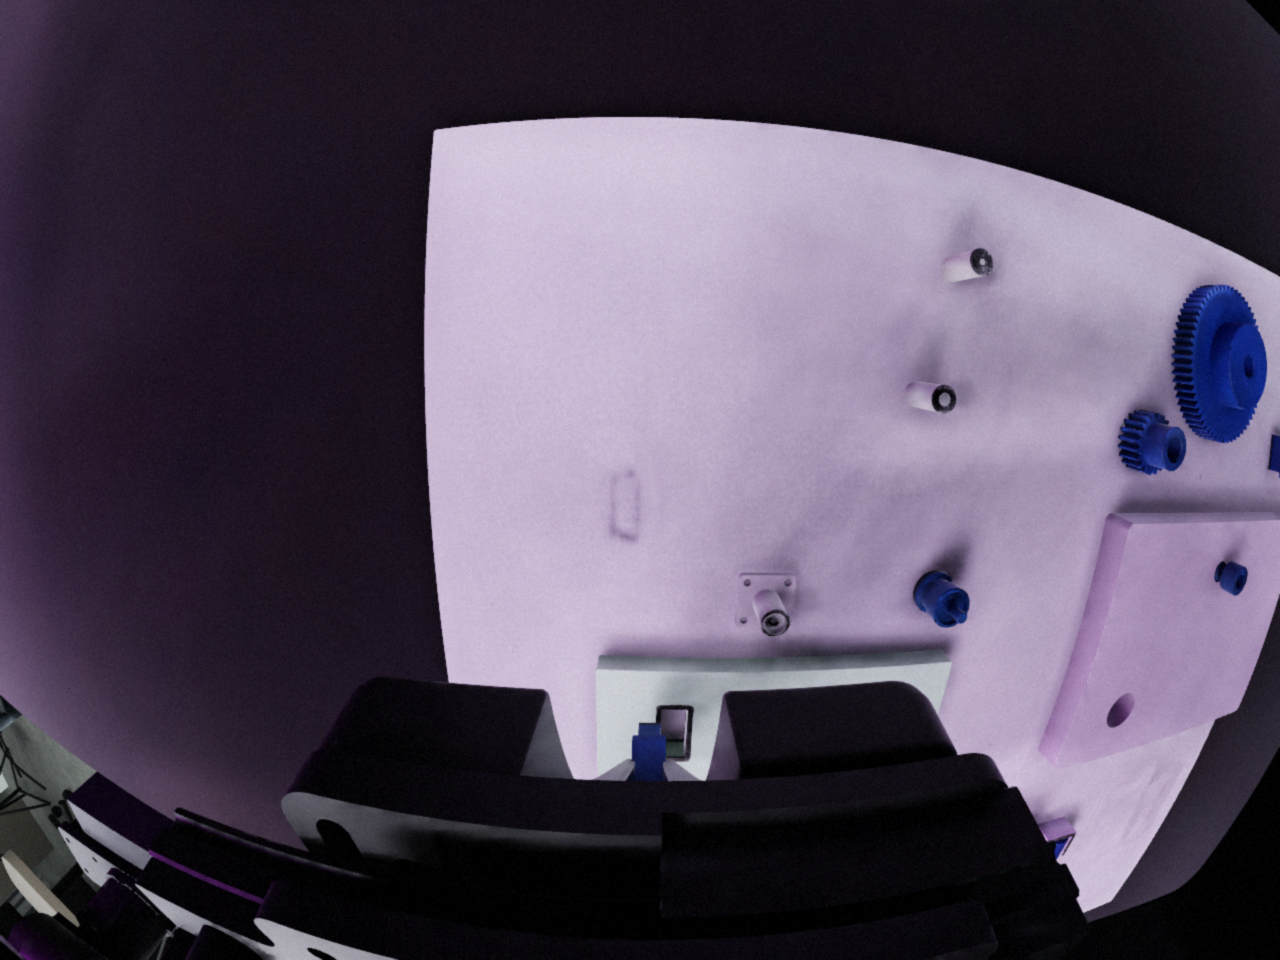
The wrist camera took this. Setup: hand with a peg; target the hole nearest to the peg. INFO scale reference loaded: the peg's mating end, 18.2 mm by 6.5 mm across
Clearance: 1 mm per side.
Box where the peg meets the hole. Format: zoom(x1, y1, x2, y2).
zoom(560, 680, 720, 840)
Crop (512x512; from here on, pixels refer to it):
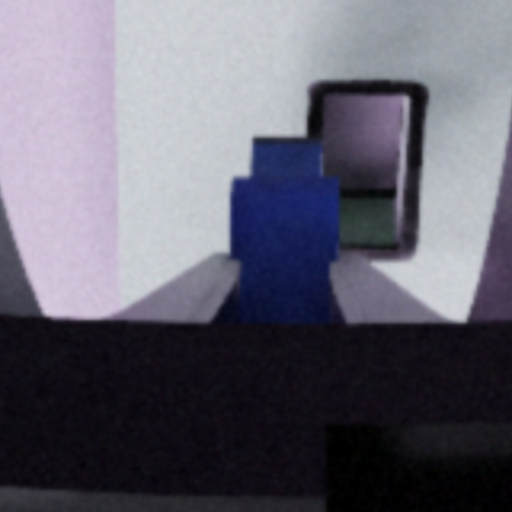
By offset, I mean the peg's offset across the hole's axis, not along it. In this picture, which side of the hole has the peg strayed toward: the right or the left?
It has strayed toward the left.
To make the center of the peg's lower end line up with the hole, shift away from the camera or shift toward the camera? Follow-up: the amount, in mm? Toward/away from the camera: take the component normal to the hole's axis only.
away, 2.7 mm
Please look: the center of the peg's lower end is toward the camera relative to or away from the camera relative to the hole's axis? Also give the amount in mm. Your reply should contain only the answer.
toward, 2.7 mm
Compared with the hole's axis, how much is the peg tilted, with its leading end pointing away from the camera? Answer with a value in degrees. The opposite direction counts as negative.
3
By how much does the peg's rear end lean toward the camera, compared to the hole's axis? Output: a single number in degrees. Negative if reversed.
3
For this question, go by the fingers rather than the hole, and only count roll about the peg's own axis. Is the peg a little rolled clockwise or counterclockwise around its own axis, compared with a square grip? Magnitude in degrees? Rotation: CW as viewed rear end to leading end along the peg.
counterclockwise, 1 degree
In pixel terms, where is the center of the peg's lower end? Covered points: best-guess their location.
(288, 214)
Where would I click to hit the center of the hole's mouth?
(362, 174)
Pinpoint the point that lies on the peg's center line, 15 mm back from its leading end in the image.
(285, 310)
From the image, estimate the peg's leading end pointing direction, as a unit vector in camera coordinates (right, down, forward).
[0.03, -0.16, 0.99]
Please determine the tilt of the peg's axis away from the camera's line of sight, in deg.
36 degrees
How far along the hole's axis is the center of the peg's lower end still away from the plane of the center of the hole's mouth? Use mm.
9.7 mm
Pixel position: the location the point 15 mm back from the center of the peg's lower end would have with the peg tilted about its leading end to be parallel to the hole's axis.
(286, 317)
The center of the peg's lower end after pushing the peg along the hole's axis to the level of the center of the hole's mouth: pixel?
(289, 154)
